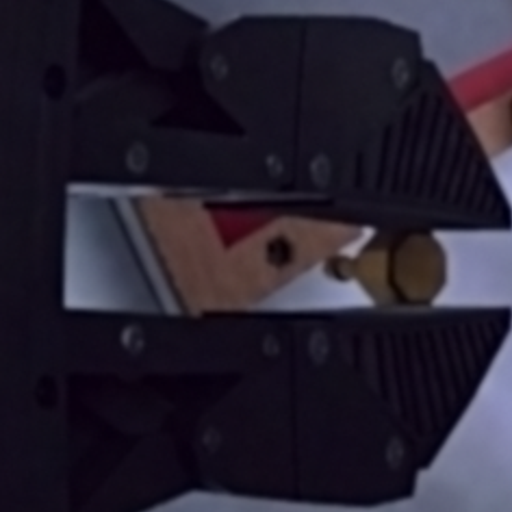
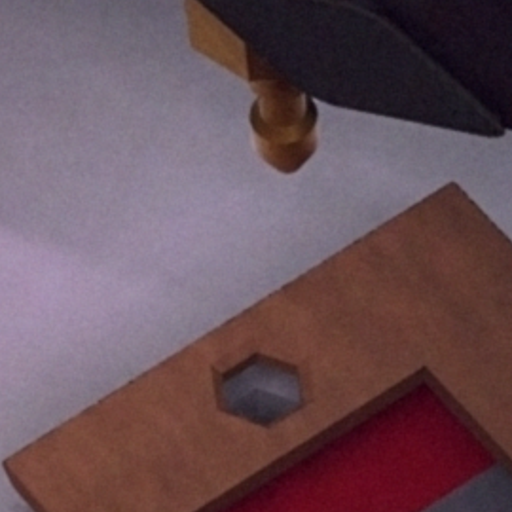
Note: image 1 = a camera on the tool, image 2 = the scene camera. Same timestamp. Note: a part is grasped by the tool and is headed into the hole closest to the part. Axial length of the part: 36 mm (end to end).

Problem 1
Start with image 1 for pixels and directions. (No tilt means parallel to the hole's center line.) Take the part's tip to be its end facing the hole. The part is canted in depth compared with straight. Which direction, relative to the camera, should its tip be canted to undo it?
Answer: Away from the camera
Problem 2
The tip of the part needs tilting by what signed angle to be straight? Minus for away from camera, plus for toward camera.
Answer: -3°
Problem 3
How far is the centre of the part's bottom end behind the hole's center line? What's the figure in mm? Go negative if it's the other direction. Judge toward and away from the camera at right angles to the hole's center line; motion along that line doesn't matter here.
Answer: -2.7
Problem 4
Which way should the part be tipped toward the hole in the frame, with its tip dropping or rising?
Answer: rising
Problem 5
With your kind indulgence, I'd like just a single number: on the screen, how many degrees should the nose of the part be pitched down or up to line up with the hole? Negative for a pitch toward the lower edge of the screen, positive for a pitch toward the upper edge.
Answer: +2°
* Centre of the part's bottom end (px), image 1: (325, 268)
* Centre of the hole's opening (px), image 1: (280, 253)
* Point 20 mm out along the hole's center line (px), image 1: (317, 254)
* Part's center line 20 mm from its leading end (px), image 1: (375, 268)
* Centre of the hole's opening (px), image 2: (262, 381)
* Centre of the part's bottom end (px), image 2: (288, 163)
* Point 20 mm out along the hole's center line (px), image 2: (261, 257)
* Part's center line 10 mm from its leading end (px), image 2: (282, 100)
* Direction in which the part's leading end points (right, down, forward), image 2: [0.11, 0.55, 0.83]
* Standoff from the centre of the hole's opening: 30.0 mm
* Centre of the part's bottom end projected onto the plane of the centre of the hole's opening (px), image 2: (287, 352)
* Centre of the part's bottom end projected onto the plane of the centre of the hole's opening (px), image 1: (270, 265)
